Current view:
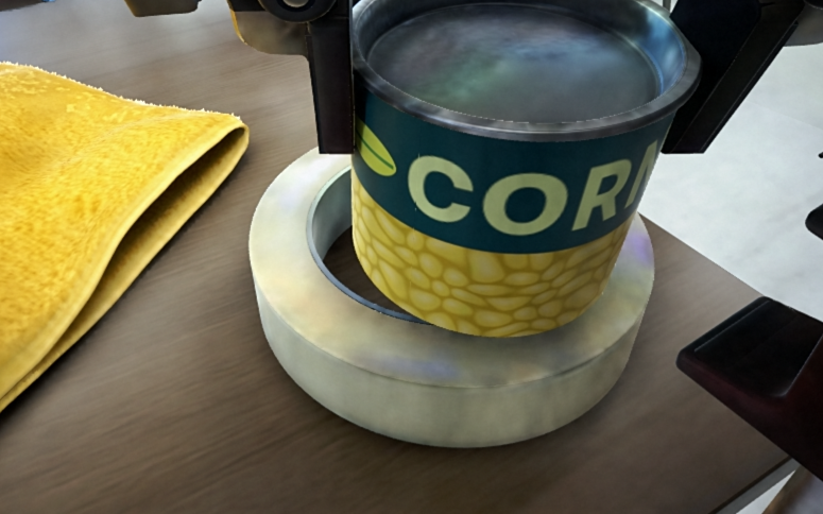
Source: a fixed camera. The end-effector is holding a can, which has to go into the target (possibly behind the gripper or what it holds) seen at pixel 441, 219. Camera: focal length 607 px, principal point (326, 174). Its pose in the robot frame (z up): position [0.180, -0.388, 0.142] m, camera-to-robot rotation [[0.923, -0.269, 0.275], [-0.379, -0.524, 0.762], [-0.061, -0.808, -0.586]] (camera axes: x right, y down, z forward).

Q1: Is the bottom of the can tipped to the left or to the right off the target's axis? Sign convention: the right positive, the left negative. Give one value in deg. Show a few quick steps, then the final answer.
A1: Bottom at (477, 231)
50 mm back along its center line: (507, 58)
If it were straight, that would be at (498, 49)
The difference has a component of 8.8 px to the right
At about 5.11 px/mm, that's 8.8 / 5.11 = 1.7 mm
Its rear end leans asin(1.7 / 50) = 2° that way, so its bottom points to the left
So: -2
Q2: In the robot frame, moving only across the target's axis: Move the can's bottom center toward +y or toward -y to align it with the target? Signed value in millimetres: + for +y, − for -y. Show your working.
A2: Move to the right ≈ -9.9 mm, along [0.81, -0.58, 0.00]
Move away from the viewer ≈ 18.5 mm, along [0.58, 0.81, 0.00]
y: -9.9 × -0.58 + 18.5 × 0.81 = 20.7 mm
So: 20.7
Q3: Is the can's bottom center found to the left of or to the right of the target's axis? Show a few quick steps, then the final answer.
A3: Bottom at (477, 231), target at (441, 219)
Gap along the axis ≈ 12.7 mm
Pushed straight in, it lands at (473, 267)
Its miss has a component of 36.2 px to the right
Scale that way ≈ 3.66 px/mm
Offset = 36.2 / 3.66 = 9.9 mm
So: right
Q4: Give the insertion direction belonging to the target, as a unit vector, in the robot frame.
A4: [0.00, 0.00, -1.00]
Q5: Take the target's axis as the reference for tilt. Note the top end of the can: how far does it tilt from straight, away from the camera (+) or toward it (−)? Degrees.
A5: -4°
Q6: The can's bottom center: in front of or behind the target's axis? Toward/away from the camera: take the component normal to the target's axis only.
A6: in front
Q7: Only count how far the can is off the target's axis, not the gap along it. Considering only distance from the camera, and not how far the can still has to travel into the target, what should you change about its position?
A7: Move it farther from the camera
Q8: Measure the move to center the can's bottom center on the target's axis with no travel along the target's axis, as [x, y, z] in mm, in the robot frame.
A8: [2.7, 20.8, 0.0]
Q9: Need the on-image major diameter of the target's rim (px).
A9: 268 px
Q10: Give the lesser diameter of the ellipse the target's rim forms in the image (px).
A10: 172 px
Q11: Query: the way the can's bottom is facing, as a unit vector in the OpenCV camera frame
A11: [0.04, 0.76, 0.65]
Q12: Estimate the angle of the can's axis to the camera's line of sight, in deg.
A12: 45°
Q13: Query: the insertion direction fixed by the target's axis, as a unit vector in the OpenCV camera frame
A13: [0.06, 0.81, 0.59]
